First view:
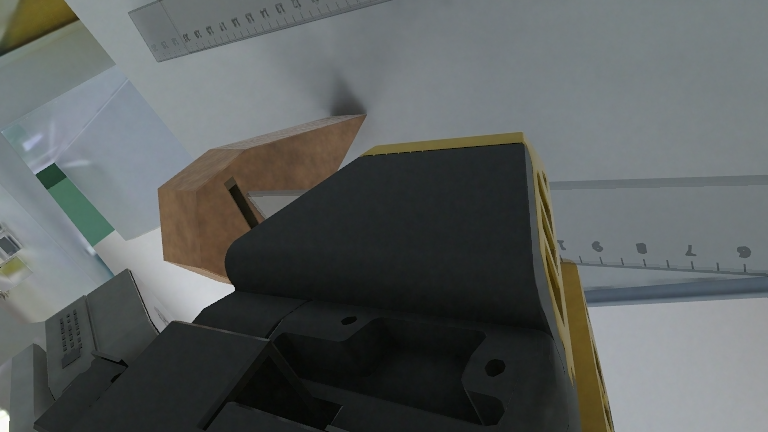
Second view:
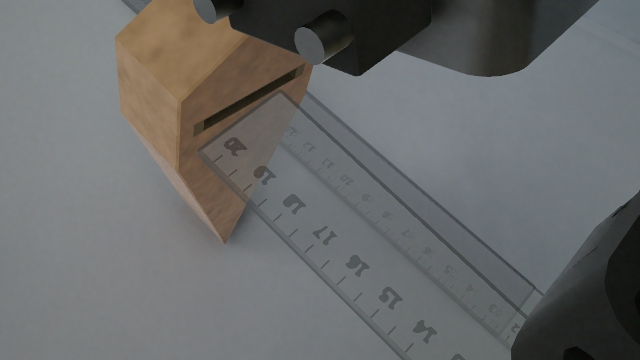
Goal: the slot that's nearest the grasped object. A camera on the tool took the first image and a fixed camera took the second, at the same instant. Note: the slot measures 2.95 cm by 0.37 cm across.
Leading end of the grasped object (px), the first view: [267, 220]
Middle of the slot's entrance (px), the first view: [251, 221]
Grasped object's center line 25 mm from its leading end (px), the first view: [317, 221]
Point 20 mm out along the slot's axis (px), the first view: [290, 225]
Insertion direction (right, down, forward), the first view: [-0.79, -0.07, 0.62]
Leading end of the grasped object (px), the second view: [239, 119]
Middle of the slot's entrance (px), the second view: [252, 97]
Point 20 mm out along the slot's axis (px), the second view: [309, 152]
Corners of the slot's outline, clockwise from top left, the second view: [204, 120], [297, 67], [294, 78], [203, 130]
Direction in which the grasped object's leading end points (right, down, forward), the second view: [-0.71, -0.67, 0.21]
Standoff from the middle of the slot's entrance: 0.6 mm
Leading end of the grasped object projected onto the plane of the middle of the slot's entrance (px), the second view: [238, 118]
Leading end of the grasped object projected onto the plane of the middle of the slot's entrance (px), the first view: [266, 220]
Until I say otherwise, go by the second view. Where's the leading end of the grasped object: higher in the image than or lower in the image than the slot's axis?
Lower
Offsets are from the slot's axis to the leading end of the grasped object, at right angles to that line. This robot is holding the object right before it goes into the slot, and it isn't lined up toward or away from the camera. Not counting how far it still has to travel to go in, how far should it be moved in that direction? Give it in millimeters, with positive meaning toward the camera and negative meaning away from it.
+2.2 mm
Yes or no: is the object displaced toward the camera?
No
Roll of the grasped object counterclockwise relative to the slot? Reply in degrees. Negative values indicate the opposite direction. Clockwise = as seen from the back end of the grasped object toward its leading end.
8
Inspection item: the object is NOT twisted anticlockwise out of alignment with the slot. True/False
False
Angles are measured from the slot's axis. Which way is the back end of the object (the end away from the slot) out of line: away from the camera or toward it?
Away from the camera
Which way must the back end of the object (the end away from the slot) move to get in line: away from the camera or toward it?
Toward it
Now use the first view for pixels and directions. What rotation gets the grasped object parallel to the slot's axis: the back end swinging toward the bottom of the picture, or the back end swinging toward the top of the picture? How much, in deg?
Down, 4°
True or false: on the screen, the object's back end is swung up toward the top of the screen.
True
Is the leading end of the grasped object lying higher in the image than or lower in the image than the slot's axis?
Higher
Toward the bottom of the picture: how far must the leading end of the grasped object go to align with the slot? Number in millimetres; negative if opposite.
0.7
